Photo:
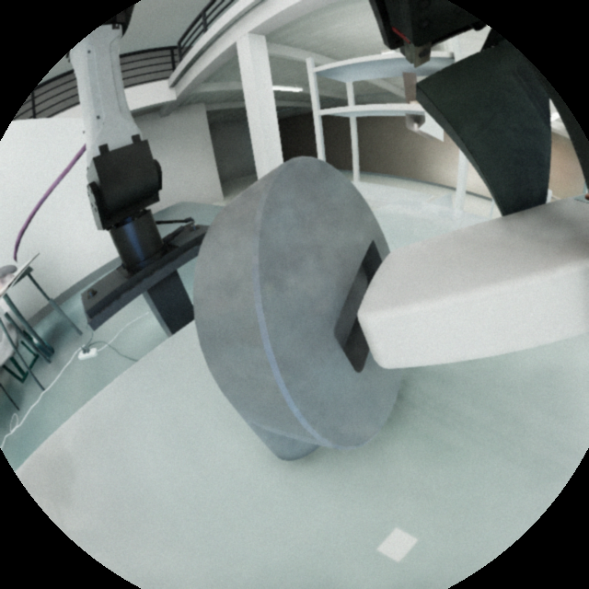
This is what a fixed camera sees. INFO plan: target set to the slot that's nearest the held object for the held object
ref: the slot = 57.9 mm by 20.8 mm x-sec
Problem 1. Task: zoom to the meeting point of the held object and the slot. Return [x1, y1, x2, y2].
[249, 180, 589, 520]
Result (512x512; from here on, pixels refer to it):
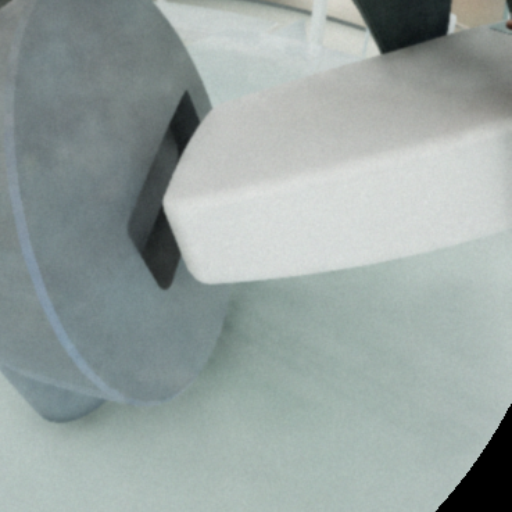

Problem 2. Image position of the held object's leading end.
(199, 176)

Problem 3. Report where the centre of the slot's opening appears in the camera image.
(181, 172)

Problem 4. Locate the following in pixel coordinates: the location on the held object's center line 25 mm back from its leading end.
(306, 152)

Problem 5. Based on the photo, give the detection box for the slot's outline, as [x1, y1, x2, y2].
[122, 85, 209, 301]

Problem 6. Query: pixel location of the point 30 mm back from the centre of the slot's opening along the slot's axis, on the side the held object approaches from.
(308, 146)

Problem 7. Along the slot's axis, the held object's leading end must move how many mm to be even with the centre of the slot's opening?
4.3 mm

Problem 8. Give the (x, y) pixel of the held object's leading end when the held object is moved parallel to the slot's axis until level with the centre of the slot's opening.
(182, 179)

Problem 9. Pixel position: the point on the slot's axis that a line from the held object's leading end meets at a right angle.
(198, 168)

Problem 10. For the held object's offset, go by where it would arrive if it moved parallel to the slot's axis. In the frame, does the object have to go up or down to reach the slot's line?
It has to go up in the frame.

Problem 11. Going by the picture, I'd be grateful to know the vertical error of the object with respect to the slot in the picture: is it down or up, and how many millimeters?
Down, 1.8 mm

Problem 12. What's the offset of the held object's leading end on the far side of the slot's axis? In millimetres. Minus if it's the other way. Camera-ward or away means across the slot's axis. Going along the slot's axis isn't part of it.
-0.1

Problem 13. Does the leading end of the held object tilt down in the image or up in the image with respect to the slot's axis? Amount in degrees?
1 degree down

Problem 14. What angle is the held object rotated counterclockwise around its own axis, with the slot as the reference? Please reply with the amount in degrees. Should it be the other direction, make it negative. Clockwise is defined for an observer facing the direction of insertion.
-9

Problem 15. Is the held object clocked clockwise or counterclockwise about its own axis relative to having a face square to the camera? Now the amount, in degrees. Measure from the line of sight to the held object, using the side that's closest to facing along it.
24 degrees counterclockwise
